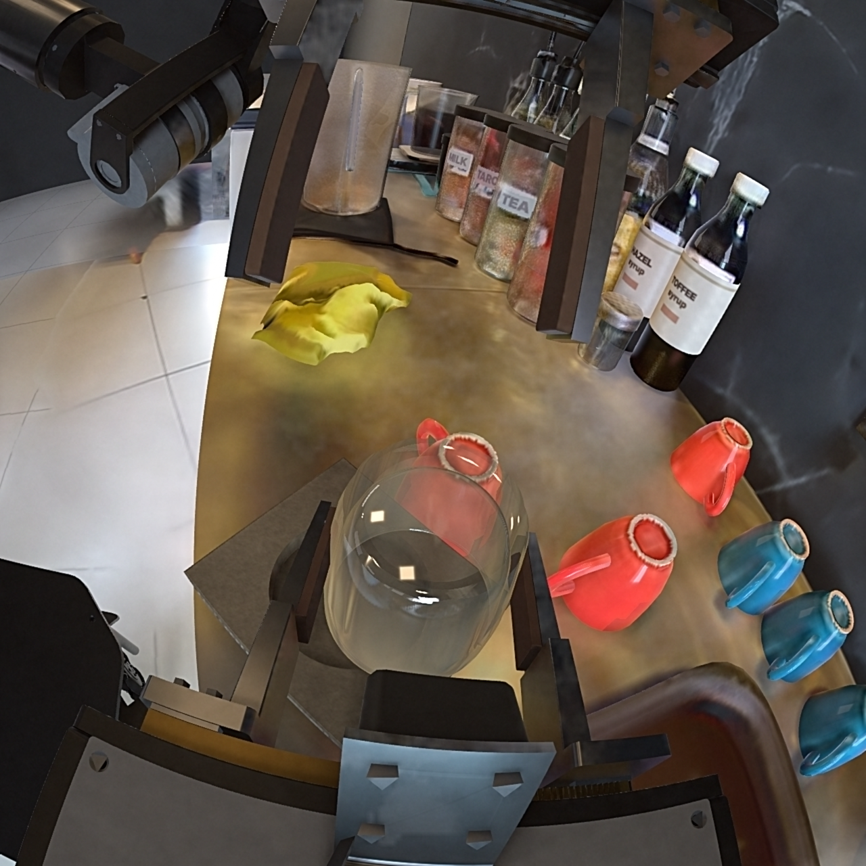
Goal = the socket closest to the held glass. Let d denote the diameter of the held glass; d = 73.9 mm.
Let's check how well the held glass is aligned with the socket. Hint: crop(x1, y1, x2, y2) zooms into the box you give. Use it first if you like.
crop(220, 390, 680, 850)
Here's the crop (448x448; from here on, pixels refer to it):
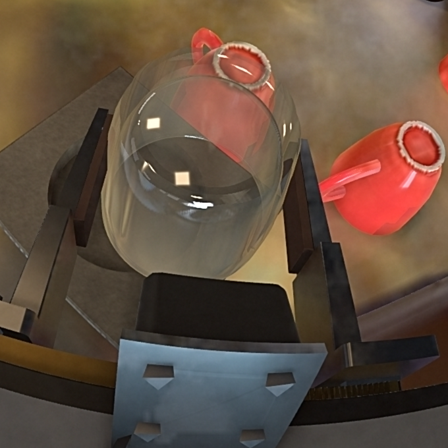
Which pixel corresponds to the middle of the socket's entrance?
(127, 194)
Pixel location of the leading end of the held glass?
(185, 206)
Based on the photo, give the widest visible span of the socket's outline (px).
160 px
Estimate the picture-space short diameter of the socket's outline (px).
145 px
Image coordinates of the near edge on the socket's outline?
(107, 269)
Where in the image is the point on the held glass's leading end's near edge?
(169, 285)
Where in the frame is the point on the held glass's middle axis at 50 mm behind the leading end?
(199, 160)
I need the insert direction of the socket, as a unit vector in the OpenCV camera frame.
[-0.19, 0.67, 0.72]
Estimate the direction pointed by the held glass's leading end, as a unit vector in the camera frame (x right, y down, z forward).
[-0.14, 0.64, 0.75]
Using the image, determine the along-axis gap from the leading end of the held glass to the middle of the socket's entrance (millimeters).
9.9 mm
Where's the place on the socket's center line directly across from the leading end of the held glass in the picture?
(128, 186)
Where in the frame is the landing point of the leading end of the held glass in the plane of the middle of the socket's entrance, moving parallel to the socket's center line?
(182, 213)
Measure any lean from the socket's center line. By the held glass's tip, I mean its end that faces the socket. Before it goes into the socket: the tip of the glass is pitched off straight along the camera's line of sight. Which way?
Away from the lens
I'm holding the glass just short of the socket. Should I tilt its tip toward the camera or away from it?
Toward the camera.
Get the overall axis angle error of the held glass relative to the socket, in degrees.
4°
